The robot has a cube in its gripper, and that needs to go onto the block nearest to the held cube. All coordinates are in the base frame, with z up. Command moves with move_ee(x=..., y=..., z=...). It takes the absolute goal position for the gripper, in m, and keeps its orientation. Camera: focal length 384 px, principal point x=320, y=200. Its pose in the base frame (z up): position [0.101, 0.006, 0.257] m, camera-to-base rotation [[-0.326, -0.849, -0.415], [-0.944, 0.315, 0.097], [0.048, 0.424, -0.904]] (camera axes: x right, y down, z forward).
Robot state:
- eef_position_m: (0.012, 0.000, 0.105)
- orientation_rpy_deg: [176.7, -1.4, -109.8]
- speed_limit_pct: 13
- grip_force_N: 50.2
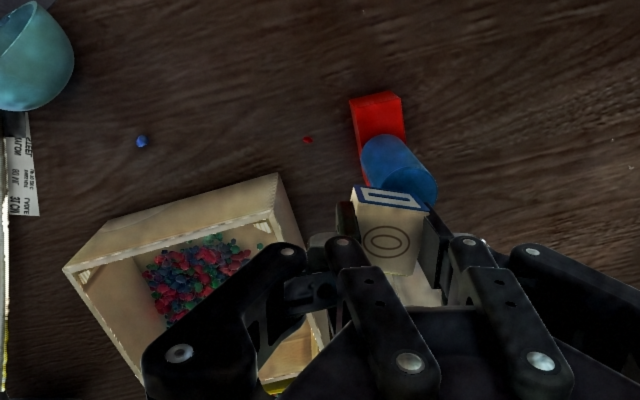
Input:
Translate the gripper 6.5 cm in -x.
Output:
move_ee(x=-0.053, y=0.000, z=0.105)
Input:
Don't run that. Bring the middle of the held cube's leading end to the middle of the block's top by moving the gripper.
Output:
move_ee(x=0.016, y=-0.018, z=0.101)
